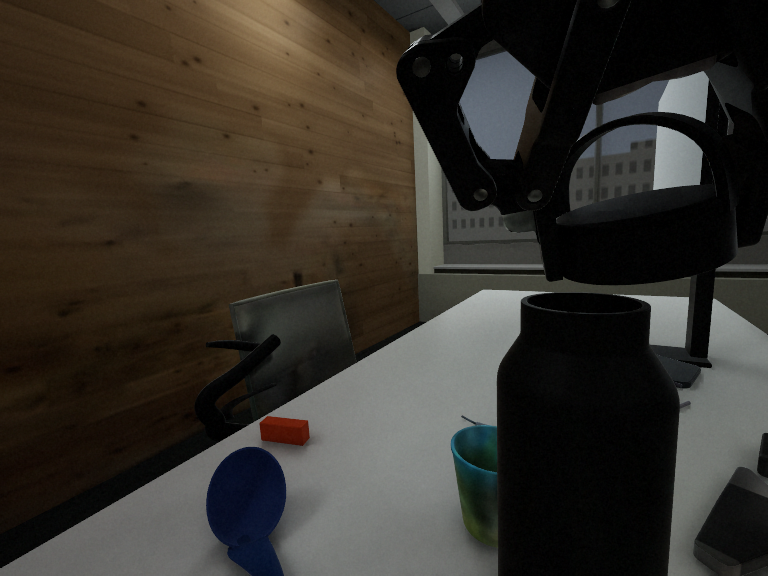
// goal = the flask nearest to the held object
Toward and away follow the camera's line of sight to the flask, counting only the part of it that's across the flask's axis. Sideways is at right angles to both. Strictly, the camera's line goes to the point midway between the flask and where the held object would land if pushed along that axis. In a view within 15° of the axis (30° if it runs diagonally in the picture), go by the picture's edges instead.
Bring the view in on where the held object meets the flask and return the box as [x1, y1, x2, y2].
[378, 70, 768, 460]
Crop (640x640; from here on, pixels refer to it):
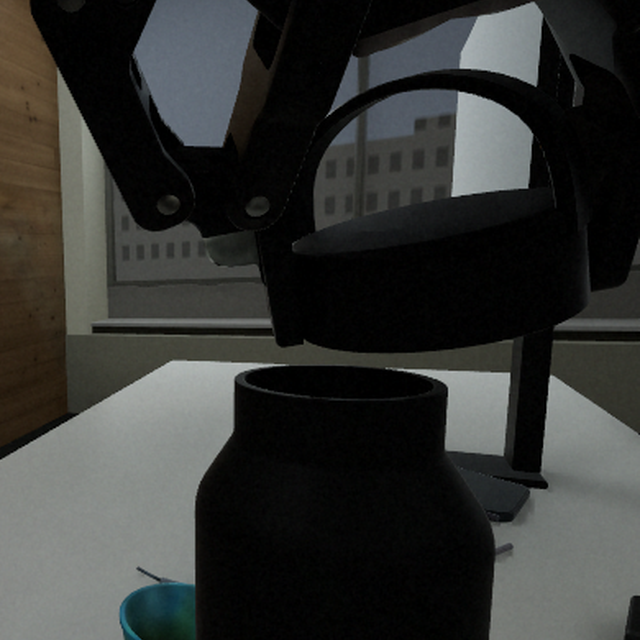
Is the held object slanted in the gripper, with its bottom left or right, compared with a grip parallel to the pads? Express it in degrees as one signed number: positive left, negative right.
0
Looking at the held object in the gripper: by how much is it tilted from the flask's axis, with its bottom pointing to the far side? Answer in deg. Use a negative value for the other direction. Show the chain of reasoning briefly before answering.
If it were straight, the held object would be seen about 85° from end-on
It's seen about 73° from end-on
Its tail end leans 85 - 73 = 12° to the near side, so its bottom points to the far side
So: +12
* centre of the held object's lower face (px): (426, 312)
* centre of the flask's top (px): (332, 379)
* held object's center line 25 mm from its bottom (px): (414, 216)
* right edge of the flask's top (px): (449, 385)
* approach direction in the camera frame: [0.05, 0.99, 0.15]
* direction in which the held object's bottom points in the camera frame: [0.28, 0.93, 0.23]
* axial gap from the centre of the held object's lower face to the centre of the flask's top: 19.0 mm
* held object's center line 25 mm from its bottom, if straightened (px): (432, 212)
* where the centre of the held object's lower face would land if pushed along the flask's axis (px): (421, 384)
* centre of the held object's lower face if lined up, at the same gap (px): (335, 312)
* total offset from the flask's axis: 20.5 mm
